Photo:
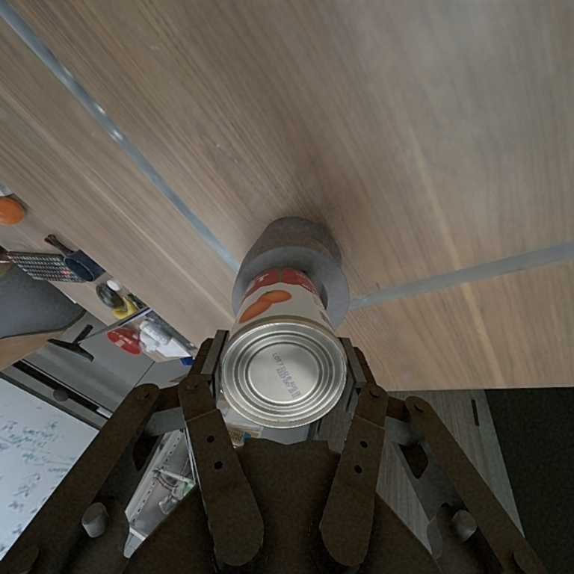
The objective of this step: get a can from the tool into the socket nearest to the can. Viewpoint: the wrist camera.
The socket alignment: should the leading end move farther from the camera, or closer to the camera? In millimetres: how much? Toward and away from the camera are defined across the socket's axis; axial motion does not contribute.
Farther, 5 mm
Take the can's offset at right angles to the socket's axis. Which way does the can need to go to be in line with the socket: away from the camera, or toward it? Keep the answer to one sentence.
It needs to go away from the camera.
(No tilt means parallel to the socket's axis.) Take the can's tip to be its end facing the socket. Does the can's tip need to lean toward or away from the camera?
It needs to lean toward the camera.
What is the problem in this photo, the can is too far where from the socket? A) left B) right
A
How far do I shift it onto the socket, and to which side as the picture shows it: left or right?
9 mm to the right
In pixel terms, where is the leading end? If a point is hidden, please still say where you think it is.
[281, 302]
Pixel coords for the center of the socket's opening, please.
[291, 303]
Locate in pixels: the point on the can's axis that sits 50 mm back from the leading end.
[282, 329]
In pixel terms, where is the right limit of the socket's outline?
[328, 300]
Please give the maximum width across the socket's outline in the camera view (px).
73 px
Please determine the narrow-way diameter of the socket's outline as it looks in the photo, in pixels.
64 px
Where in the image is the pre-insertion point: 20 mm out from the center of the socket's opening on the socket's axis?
[292, 315]
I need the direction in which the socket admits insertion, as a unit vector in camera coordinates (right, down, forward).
[-0.05, -0.43, 0.90]
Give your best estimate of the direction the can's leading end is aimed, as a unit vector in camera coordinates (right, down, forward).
[-0.03, -0.33, 0.94]
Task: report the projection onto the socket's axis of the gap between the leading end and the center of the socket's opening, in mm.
5 mm
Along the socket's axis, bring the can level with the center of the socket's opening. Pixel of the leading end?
[281, 299]
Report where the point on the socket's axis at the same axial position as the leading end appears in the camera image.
[291, 306]
